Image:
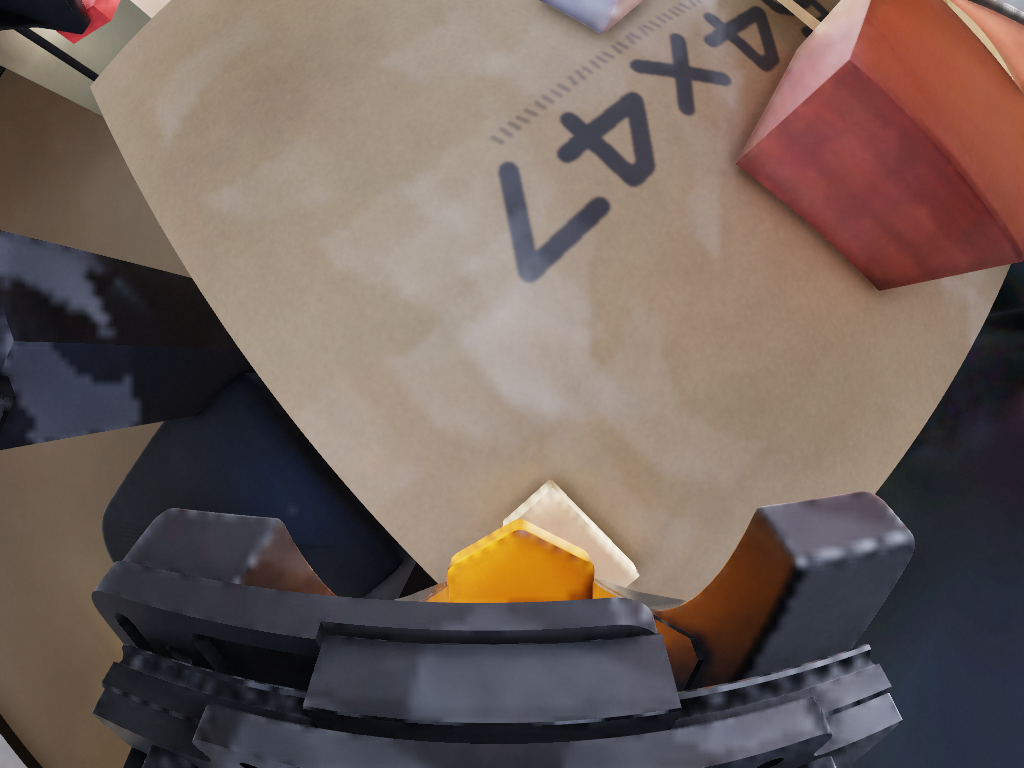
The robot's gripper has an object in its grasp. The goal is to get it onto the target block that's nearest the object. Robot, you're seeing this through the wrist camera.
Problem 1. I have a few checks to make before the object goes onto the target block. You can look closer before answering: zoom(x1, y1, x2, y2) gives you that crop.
zoom(330, 338, 760, 768)
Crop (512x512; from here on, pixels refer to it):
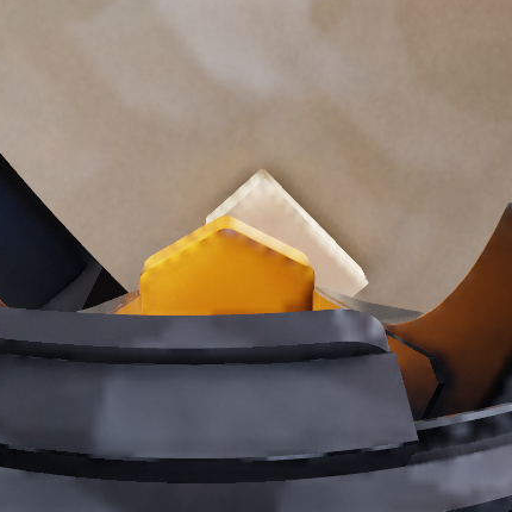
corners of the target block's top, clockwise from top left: [203, 231], [265, 176], [371, 283], [311, 333]
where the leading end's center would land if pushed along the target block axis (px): [226, 257]

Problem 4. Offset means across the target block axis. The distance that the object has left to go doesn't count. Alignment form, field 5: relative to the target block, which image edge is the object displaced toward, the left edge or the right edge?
Left edge

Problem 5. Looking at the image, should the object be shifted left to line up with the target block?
No
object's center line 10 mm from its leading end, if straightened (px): [227, 316]
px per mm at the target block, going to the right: 2.8
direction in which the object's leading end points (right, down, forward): [0.00, 0.06, 1.00]
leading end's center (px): [227, 300]
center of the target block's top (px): [289, 259]

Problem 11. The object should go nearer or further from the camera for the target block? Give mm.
Further, 5 mm.
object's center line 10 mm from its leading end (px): [227, 313]

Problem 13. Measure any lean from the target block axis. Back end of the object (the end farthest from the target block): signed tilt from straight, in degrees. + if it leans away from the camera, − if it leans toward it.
-5°

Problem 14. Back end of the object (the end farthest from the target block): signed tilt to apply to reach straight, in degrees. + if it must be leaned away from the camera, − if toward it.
5°
